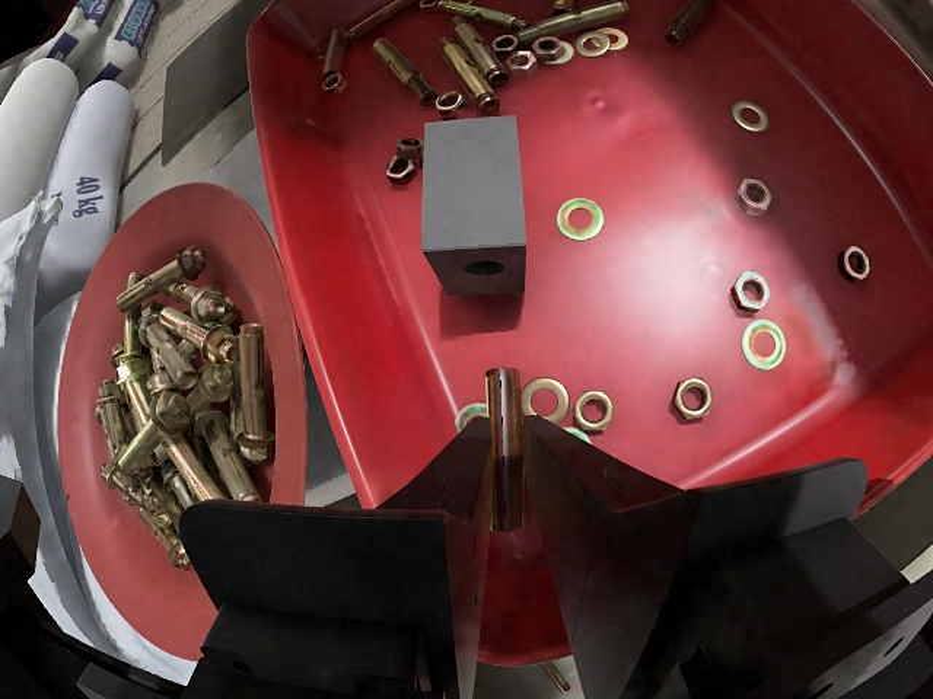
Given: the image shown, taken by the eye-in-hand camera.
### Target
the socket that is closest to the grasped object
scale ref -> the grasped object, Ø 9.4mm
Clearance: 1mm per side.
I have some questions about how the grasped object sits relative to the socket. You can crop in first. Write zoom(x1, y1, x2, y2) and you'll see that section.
zoom(340, 210, 640, 510)
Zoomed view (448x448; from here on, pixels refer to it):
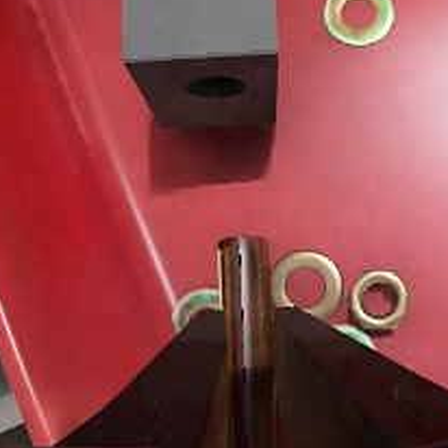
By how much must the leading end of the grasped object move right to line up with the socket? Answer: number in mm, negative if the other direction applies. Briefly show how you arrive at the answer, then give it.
Leading end at [242, 241], socket at [215, 87]
Gap along the axis ≈ 28.4 mm
Pushed straight in, it lands at [237, 93]
Its miss has a component of 21.3 px right
Scale that way ≈ 5.29 px/mm
Offset = 21.3 / 5.29 = 4.0 mm
=> -4.0
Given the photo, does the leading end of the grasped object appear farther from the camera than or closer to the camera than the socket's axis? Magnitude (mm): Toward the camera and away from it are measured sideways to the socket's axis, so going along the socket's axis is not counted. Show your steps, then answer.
Leading end at [242, 241], socket at [215, 87]
Gap along the axis ≈ 28.4 mm
Pushed straight in, it lands at [237, 93]
Its miss has a component of 6.4 px farther from the camera
Scale that way ≈ 1.81 px/mm
Offset = 6.4 / 1.81 = 3.5 mm
=> 3.5 mm farther
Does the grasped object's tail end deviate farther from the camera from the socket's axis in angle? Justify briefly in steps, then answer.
If it were straight, the grasped object would be seen about 83° from end-on
It's seen about 77° from end-on
Its tail end leans 83 - 77 = 6° closer to the camera, so its leading end points farther from the camera
=> no
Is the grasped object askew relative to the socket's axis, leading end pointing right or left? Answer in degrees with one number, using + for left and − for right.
1
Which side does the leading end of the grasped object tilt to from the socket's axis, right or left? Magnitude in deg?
1 degree left
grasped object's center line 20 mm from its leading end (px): [246, 351]
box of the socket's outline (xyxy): [185, 76, 246, 97]
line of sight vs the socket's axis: 70 degrees
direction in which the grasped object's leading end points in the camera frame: [-0.02, -0.96, 0.28]
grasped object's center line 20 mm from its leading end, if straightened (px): [244, 351]
